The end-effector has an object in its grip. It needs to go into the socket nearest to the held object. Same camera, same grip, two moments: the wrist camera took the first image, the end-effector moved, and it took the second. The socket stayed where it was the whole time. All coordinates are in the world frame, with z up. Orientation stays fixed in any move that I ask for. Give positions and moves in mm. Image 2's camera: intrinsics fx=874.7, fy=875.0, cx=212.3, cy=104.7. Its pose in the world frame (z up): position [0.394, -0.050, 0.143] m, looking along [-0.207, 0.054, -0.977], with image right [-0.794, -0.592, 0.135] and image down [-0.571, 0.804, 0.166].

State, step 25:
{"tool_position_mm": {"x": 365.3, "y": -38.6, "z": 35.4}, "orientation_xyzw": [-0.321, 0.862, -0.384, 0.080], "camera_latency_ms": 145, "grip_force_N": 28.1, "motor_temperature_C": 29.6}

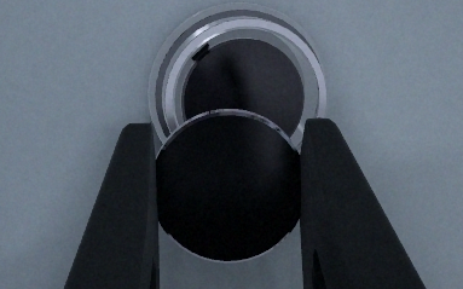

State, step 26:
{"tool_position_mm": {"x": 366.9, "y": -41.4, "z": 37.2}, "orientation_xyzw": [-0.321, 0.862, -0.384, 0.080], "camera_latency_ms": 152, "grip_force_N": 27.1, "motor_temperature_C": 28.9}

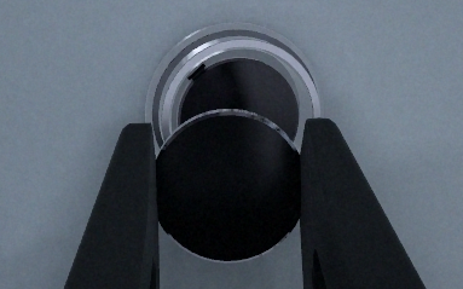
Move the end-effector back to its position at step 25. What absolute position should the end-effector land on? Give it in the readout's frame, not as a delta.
{"x": 365.3, "y": -38.6, "z": 35.4}
